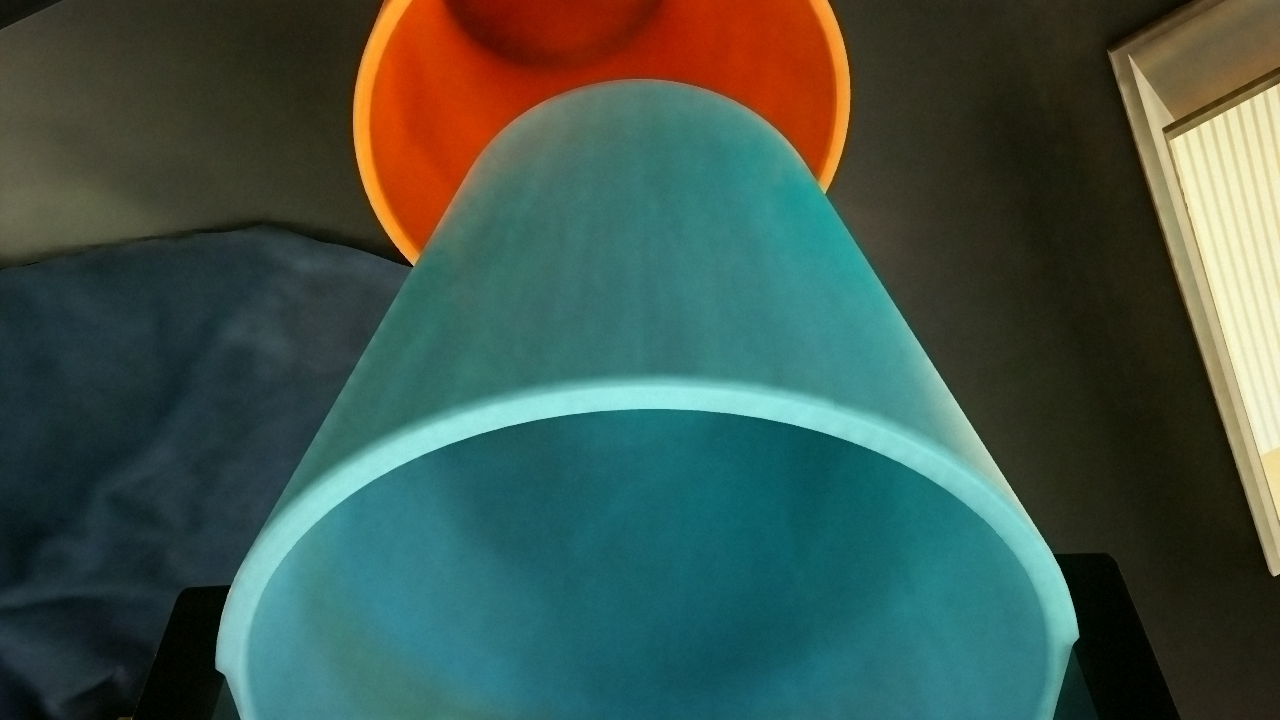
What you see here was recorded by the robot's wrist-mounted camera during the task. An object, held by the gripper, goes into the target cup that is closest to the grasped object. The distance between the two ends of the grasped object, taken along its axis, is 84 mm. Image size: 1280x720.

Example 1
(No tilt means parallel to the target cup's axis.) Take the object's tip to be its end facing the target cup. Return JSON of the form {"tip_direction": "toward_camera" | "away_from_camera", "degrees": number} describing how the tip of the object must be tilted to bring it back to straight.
{"tip_direction": "toward_camera", "degrees": 5}
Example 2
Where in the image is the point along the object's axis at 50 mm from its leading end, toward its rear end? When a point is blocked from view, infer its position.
[642, 475]
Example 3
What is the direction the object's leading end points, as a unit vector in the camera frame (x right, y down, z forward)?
[-0.01, -0.59, 0.81]
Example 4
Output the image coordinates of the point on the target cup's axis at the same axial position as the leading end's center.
[629, 207]
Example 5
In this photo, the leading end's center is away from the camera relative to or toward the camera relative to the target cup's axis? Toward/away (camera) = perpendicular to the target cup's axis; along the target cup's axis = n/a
away
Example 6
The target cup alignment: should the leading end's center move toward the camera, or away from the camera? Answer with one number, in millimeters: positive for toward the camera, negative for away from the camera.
7.8
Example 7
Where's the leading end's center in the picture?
[639, 250]
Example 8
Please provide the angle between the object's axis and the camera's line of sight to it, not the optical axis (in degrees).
31 degrees
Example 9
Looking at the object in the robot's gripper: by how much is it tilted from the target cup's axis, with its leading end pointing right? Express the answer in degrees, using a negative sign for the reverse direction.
8
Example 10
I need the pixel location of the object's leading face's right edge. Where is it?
[823, 210]
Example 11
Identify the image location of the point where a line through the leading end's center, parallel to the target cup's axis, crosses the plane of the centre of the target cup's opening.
[618, 179]
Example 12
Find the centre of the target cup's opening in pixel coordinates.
[609, 137]
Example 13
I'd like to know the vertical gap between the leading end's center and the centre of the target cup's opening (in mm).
20.6 mm
